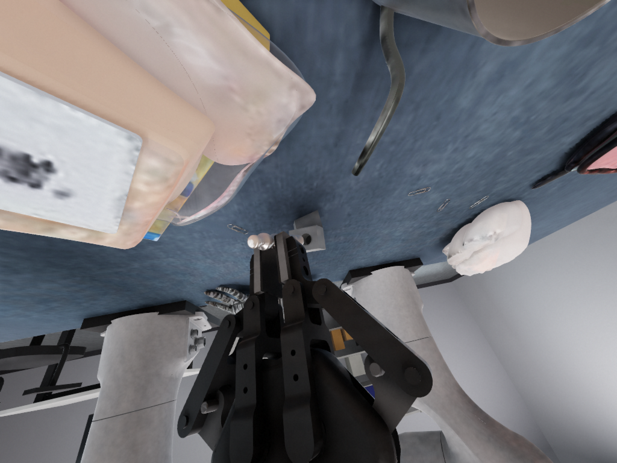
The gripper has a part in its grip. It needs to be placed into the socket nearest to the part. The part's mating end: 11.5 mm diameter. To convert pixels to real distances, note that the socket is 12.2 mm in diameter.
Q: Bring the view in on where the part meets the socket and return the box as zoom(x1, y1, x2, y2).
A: zoom(250, 190, 350, 290)
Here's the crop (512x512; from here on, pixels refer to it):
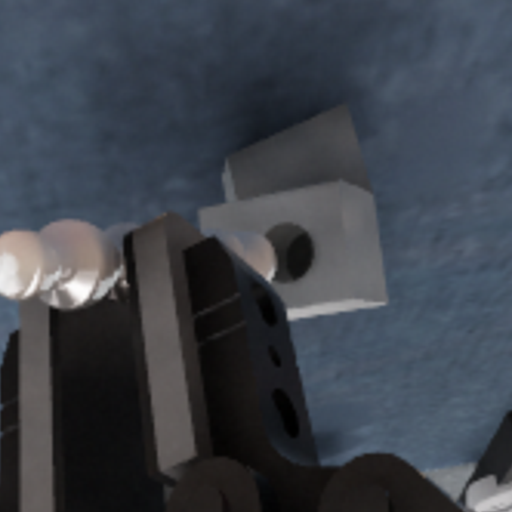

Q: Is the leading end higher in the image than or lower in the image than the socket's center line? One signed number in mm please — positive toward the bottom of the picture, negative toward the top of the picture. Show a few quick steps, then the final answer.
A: Leading end at x=249, y=262, socket at x=285, y=252
Gap along the axis ≈ 12.6 mm
Pushed straight in, it lands at x=276, y=267
Its miss has a component of 16.4 px toward the bottom of the picture
Scale that way ≈ 4.96 px/mm
Offset = 16.4 / 4.96 = 3.3 mm
Answer: 3.3

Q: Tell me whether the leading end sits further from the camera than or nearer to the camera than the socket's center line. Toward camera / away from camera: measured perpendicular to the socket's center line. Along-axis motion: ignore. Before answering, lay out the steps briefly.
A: Leading end at x=249, y=262, socket at x=285, y=252
Gap along the axis ≈ 12.6 mm
Pushed straight in, it lands at x=276, y=267
Its miss has a component of 6.2 px further from the camera
Scale that way ≈ 4.5 px/mm
Offset = 6.2 / 4.5 = 1.4 mm
Answer: Further

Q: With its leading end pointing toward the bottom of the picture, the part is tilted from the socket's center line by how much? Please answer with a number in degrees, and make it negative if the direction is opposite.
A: -4

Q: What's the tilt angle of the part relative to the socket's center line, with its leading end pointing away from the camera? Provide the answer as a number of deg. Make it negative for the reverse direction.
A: 6
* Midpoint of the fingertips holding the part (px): x=139, y=314
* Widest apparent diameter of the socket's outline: 61 px
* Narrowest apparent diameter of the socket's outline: 55 px
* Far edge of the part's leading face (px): x=221, y=256
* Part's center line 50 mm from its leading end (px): x=128, y=263
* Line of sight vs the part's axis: 20°
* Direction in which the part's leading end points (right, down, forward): [0.30, 0.04, 0.95]
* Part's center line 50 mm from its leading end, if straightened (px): x=100, y=233
